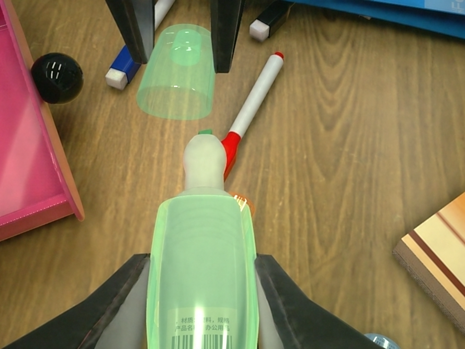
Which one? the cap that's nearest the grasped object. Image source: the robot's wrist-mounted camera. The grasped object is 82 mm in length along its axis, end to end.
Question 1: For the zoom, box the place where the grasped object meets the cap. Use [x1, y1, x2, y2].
[120, 80, 310, 270]
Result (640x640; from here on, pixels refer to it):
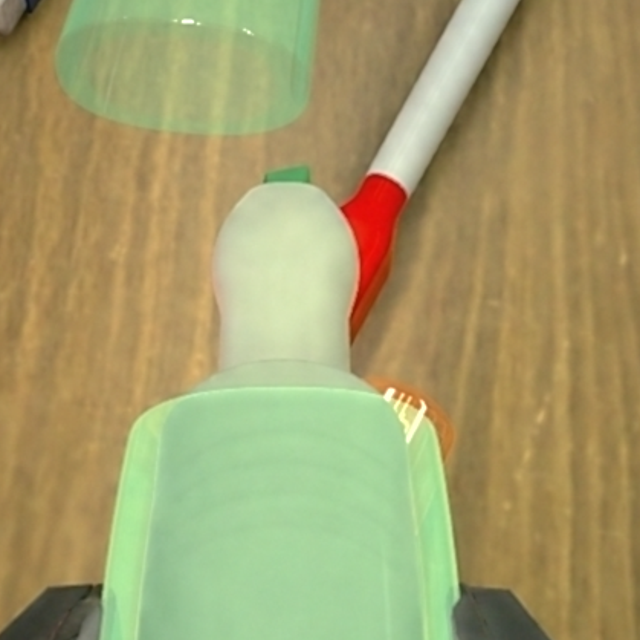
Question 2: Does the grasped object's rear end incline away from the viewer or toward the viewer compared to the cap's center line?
toward
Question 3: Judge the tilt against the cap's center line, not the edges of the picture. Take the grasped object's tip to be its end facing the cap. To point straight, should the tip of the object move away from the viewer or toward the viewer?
toward
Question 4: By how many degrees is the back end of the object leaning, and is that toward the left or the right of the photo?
5.7°, toward the right.
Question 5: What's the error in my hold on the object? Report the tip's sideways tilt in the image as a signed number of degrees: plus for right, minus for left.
-5.7°
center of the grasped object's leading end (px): x=287, y=167
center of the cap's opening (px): x=181, y=79
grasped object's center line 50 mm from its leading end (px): x=280, y=615
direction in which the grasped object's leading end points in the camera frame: [-0.02, -0.73, 0.69]
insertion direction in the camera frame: [0.09, -0.76, 0.64]
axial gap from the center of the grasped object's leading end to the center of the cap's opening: 11 mm
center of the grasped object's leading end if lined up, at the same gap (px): x=163, y=157
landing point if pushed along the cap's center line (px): x=300, y=89
